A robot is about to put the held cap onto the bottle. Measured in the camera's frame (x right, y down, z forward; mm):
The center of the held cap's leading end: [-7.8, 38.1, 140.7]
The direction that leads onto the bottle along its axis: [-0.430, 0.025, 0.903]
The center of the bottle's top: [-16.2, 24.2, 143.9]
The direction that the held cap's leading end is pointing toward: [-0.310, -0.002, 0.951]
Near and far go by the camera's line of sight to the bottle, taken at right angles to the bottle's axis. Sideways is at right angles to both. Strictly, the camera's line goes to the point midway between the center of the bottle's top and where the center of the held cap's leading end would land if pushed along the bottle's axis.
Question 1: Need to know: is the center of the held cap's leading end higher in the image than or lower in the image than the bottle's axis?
lower

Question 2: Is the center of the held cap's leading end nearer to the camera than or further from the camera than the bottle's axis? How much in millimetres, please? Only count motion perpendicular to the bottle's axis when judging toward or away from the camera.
12 mm further

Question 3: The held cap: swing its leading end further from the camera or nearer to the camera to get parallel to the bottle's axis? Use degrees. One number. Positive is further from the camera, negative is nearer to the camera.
-6

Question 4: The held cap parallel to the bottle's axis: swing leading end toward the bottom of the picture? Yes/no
yes
